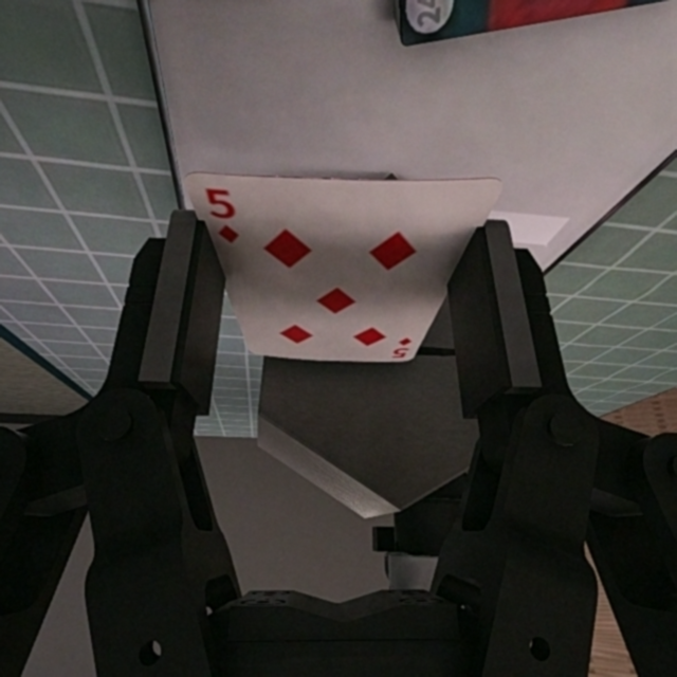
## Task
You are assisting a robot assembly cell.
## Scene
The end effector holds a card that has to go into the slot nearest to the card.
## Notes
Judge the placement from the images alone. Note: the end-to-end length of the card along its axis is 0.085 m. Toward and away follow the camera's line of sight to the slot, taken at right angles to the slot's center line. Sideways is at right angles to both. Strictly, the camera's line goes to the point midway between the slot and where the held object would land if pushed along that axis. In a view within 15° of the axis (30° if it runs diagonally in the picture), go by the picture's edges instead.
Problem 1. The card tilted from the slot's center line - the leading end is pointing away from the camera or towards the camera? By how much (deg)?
away, 4.0°
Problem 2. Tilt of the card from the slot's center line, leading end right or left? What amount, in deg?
right, 5.4°
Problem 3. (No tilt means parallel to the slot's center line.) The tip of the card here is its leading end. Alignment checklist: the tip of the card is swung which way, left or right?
right
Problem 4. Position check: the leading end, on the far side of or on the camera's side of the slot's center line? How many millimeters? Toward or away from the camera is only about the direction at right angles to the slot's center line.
camera's side, 22 mm
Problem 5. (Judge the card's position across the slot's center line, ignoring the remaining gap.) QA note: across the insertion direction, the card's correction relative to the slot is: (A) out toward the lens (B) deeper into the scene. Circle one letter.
B
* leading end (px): (331, 358)
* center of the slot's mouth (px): (397, 349)
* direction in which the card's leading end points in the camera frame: [-0.05, 0.40, 0.92]
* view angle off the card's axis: 20.9°
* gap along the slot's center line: 11 mm
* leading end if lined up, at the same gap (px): (406, 337)
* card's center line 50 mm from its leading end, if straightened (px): (361, 283)
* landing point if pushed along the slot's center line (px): (326, 370)
